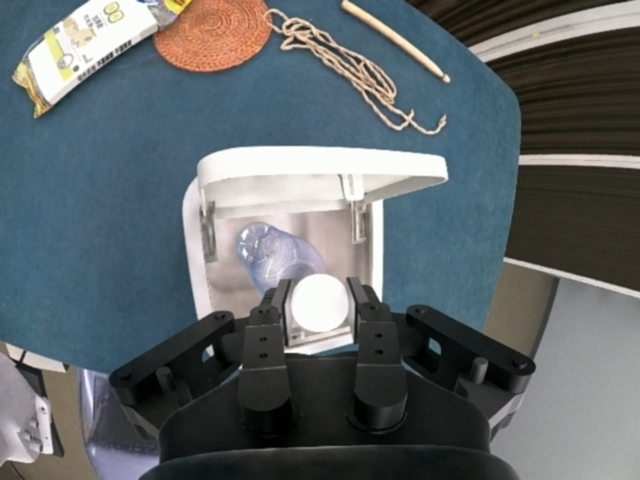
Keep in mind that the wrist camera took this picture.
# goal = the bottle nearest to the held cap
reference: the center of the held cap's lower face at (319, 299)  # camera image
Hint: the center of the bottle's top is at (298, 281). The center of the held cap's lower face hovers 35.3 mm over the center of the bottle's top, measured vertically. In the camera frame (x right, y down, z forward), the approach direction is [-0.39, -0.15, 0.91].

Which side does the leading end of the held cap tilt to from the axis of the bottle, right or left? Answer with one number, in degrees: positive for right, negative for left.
22
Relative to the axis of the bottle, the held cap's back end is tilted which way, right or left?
Left
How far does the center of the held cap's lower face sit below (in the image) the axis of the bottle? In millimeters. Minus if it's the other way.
0.5
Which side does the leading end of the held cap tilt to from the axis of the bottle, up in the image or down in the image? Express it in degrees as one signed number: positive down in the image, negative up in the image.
-2
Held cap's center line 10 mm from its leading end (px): (320, 307)
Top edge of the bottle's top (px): (298, 259)
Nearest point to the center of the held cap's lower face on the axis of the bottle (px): (318, 299)
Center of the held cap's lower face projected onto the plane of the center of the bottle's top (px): (299, 281)
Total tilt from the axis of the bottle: 22°
